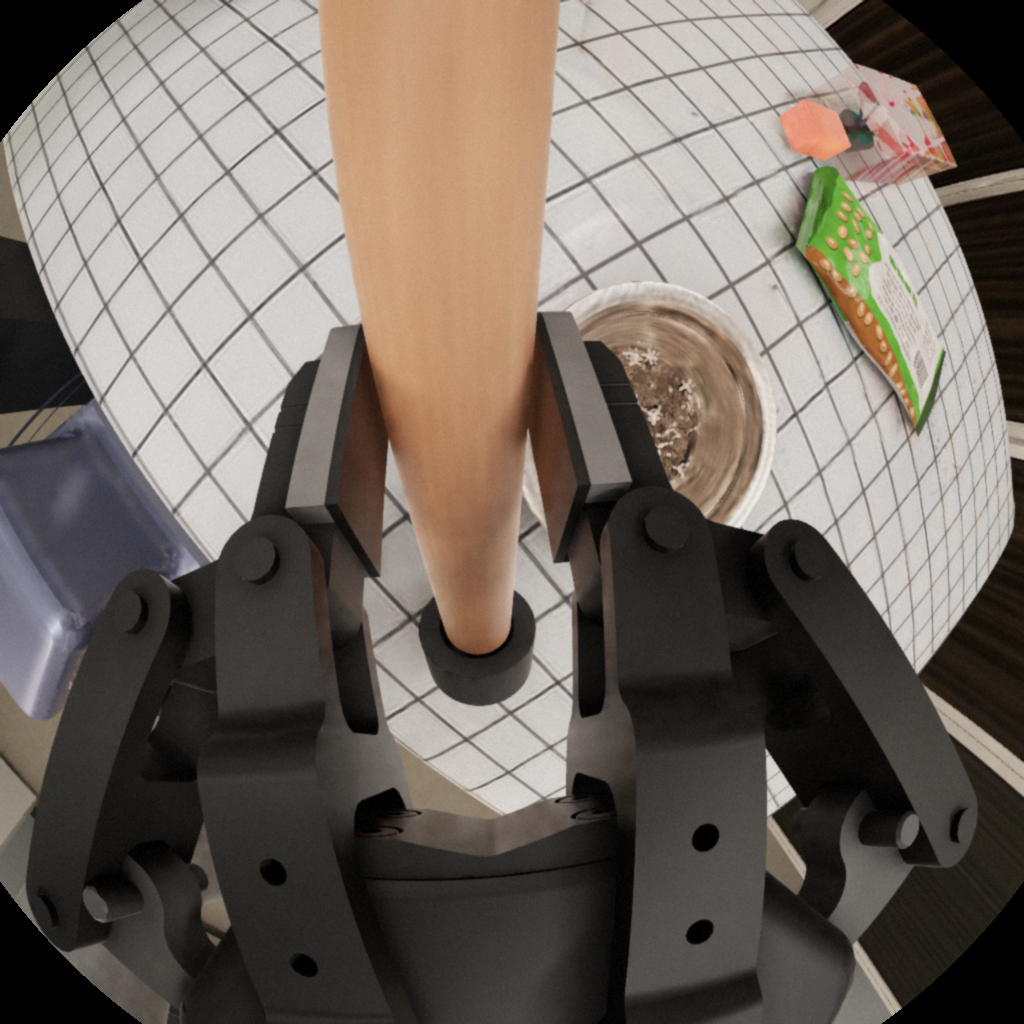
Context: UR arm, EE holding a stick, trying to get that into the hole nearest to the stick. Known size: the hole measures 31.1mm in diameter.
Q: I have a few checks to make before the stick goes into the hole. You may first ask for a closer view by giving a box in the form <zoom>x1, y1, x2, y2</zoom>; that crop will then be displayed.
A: <zoom>270, 430, 570, 730</zoom>
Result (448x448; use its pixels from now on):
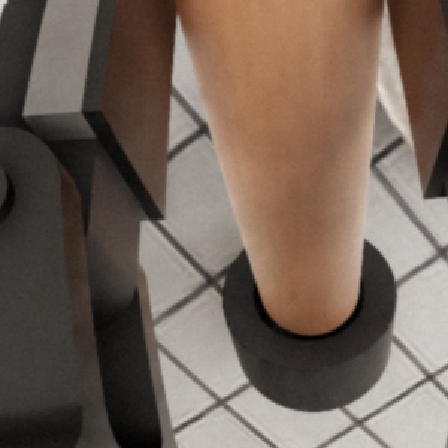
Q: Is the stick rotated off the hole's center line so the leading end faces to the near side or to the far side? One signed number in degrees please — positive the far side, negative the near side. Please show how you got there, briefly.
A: Leading end at [310, 290]
50 mm back along its center line: [301, 207]
If it were straight, that would be at [299, 167]
The difference has a component of 37.4 px to the near side
At about 3.69 px/mm, that's 37.4 / 3.69 = 10.1 mm
Its back end leans asin(10.1 / 50) = 12° that way, so its leading end points to the far side
Answer: +12
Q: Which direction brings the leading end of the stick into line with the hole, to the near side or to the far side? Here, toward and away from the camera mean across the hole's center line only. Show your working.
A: Leading end at [310, 290], hole at [309, 291]
Gap along the axis ≈ 3.9 mm
Pushed straight in, it lands at [311, 297]
Its miss has a component of 6.7 px to the near side
Scale that way ≈ 3.08 px/mm
Offset = 6.7 / 3.08 = 2.2 mm
Answer: Far side
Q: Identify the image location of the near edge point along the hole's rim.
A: [313, 340]
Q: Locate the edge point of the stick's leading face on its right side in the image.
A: [358, 286]
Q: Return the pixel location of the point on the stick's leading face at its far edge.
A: [306, 247]
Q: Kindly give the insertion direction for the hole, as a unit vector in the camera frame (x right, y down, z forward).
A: [-0.02, 0.72, 0.69]
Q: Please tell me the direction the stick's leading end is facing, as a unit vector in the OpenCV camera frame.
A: [-0.03, 0.56, 0.83]
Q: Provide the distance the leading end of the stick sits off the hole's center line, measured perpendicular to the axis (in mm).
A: 2.2 mm
